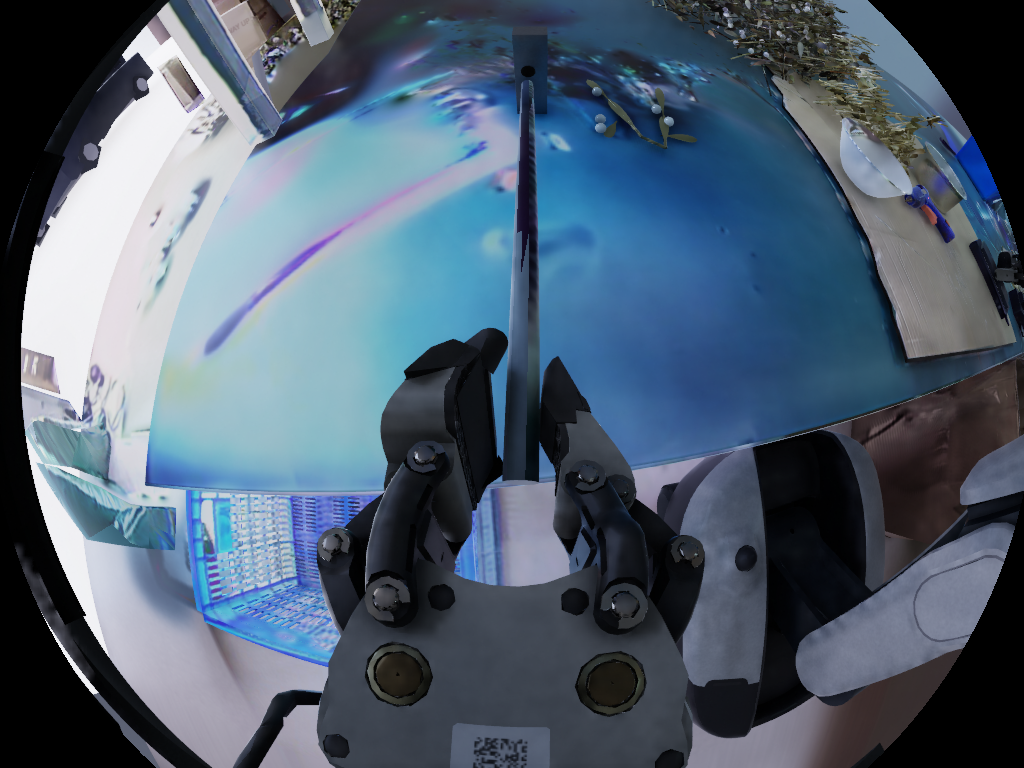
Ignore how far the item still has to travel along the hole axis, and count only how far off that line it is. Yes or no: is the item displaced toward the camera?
No
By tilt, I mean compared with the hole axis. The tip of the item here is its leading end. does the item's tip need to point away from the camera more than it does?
no
